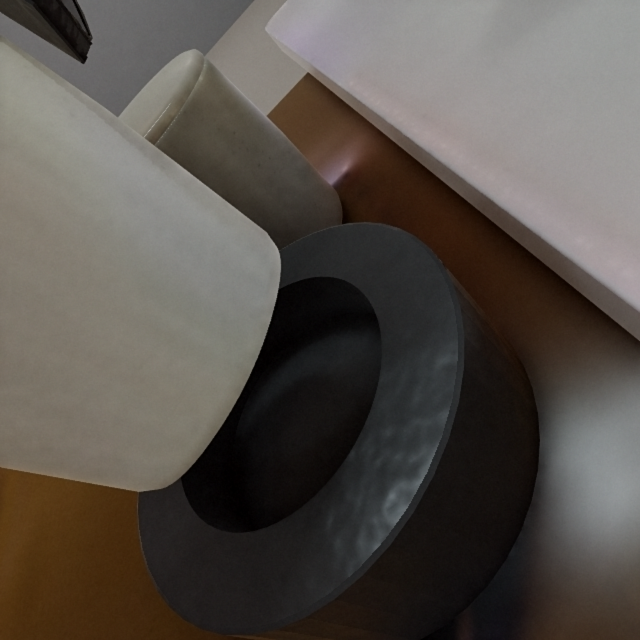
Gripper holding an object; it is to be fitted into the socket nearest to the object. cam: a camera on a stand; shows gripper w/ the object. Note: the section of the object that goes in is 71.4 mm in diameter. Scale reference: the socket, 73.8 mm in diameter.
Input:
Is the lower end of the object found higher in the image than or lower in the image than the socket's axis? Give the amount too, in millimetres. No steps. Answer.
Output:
Lower, 0.5 mm

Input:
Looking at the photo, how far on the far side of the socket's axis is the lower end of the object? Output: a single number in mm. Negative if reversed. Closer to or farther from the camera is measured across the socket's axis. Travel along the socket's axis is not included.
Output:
0.0

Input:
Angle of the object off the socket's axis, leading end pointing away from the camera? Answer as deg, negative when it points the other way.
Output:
-13

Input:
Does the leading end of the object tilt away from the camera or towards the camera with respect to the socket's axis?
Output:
Towards

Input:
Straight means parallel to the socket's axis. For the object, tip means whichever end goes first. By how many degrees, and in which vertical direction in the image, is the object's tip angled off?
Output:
6° up

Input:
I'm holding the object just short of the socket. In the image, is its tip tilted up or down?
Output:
Up

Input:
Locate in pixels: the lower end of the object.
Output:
[212, 358]

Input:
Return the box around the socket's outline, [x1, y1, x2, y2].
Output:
[179, 276, 381, 532]

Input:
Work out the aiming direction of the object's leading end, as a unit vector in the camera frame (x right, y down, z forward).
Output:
[0.79, 0.44, 0.42]

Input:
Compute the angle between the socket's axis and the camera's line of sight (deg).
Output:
54 degrees

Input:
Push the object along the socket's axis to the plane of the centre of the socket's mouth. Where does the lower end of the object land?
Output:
[267, 391]
